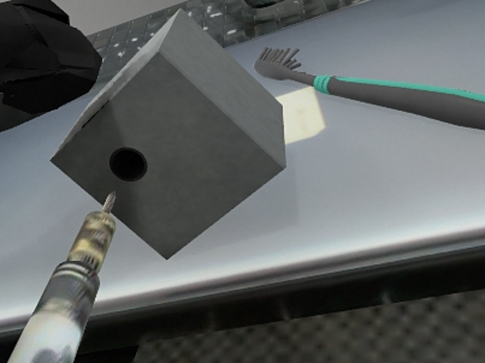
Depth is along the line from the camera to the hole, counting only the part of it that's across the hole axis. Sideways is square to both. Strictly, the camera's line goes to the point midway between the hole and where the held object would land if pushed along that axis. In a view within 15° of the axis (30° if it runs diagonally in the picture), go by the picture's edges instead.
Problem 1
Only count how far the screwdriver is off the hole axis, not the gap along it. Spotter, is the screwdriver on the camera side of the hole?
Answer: No
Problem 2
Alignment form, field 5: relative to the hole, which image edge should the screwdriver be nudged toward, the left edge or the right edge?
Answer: Right edge
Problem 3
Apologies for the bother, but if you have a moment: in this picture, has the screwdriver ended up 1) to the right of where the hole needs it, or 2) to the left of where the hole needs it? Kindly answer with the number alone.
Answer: 2
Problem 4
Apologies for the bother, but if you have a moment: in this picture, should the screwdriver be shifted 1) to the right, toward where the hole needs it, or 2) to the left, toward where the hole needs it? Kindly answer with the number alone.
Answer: 1
